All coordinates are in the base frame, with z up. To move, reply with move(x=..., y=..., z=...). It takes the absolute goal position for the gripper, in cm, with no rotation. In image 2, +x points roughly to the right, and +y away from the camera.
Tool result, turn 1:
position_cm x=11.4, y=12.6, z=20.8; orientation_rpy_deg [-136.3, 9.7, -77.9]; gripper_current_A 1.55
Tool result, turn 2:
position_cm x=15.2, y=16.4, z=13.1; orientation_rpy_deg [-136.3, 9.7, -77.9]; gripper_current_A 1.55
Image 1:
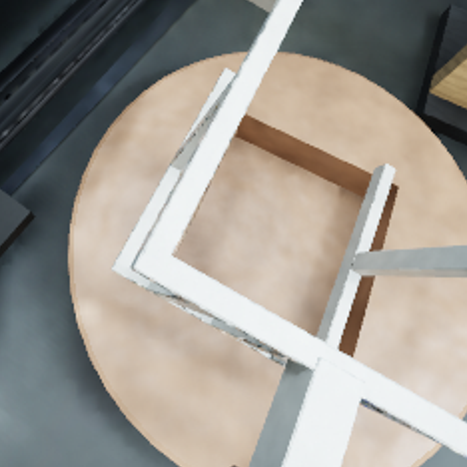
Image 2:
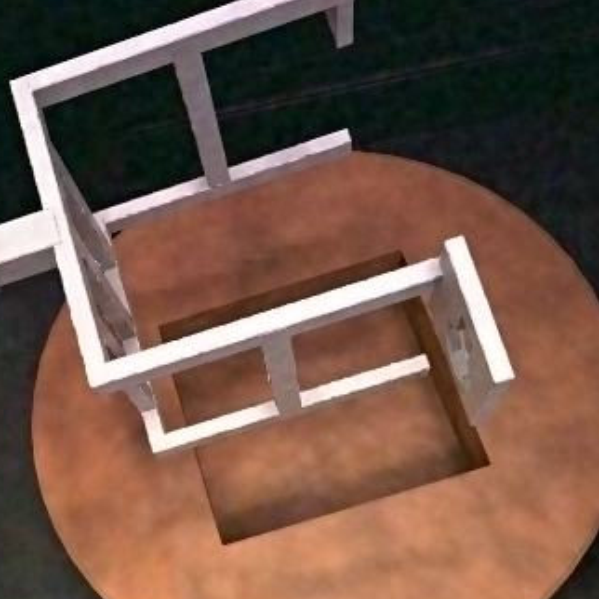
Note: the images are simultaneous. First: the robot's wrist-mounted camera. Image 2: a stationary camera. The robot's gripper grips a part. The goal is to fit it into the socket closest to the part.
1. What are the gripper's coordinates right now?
x=15.2, y=16.4, z=13.1
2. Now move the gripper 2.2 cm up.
move(x=15.2, y=16.4, z=15.3)
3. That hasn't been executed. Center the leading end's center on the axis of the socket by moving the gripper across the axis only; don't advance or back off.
move(x=16.6, y=15.1, z=13.1)
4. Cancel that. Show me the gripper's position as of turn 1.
x=11.4, y=12.6, z=20.8
